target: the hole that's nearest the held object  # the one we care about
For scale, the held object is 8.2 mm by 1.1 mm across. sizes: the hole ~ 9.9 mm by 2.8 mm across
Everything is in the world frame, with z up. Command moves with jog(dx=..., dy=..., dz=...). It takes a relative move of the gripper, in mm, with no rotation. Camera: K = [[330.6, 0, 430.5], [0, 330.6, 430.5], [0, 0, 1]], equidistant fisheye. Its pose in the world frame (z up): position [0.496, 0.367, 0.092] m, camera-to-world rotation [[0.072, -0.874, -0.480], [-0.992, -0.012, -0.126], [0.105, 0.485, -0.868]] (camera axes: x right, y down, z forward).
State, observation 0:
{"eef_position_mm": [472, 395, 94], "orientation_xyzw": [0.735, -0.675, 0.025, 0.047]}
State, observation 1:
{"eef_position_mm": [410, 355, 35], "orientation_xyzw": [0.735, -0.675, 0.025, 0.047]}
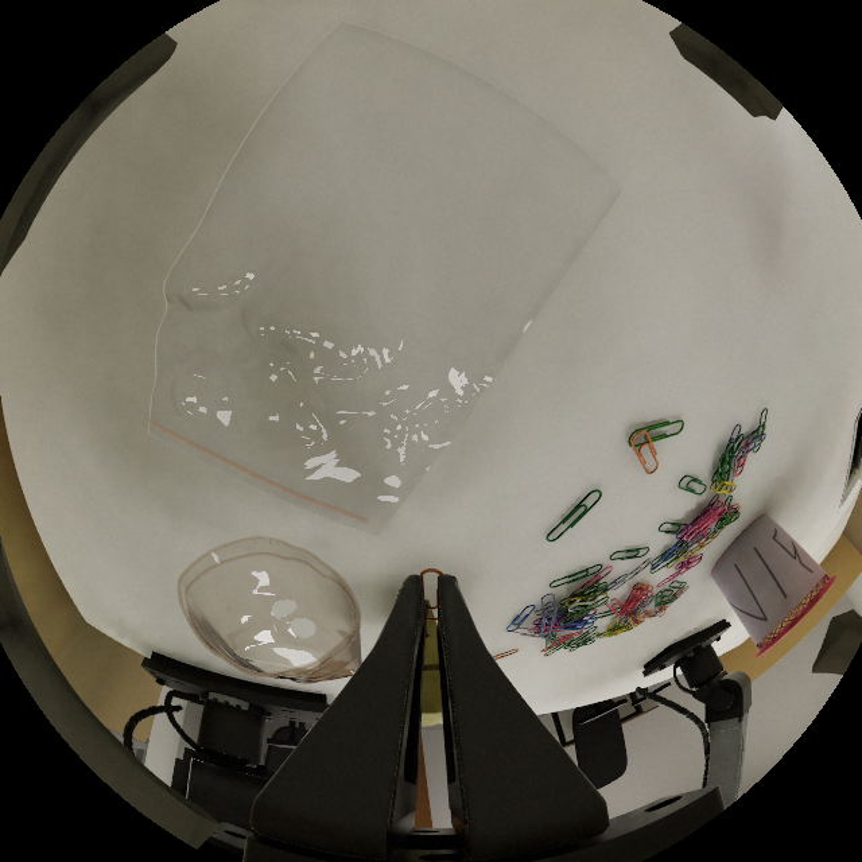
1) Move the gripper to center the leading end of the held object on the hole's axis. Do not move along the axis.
jog(dx=0, dy=-2, dz=6)
